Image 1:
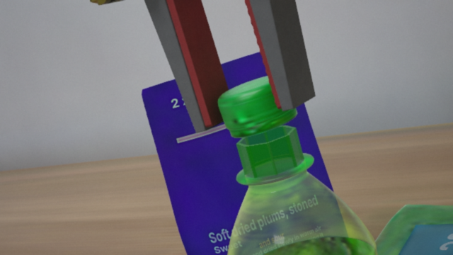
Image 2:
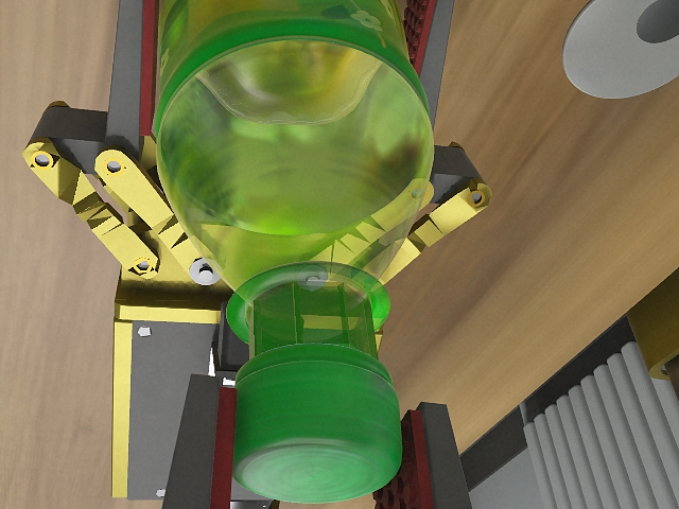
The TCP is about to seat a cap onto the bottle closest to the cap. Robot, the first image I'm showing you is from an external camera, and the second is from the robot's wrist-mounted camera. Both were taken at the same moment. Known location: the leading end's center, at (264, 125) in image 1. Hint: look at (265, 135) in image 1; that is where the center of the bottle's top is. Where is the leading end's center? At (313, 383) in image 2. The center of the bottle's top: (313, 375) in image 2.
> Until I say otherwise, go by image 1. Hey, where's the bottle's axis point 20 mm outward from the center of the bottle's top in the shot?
(252, 88)
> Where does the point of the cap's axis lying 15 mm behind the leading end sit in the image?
(252, 90)
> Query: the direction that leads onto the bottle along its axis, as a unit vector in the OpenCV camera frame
[0.27, 0.94, 0.22]
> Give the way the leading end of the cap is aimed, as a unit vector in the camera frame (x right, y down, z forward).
[0.33, 0.92, 0.18]
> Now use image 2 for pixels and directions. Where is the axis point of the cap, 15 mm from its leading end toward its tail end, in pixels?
(313, 463)
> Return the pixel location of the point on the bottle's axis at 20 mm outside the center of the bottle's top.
(322, 480)
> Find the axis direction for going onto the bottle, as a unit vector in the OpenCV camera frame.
[-0.09, -0.79, 0.61]
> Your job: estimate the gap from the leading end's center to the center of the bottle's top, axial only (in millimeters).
3.5 mm
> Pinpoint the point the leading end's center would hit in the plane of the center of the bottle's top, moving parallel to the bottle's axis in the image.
(312, 366)
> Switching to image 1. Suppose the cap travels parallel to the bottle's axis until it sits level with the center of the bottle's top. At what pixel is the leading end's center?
(266, 133)
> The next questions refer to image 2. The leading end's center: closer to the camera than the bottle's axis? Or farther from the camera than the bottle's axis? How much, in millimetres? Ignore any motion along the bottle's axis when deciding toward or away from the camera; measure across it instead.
closer, 3.6 mm
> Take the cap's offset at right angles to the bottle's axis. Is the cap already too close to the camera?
Yes
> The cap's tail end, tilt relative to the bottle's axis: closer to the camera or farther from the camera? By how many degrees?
closer, 1°
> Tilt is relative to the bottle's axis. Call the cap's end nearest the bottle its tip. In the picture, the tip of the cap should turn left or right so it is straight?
left
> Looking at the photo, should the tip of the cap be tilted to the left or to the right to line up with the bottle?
To the left.
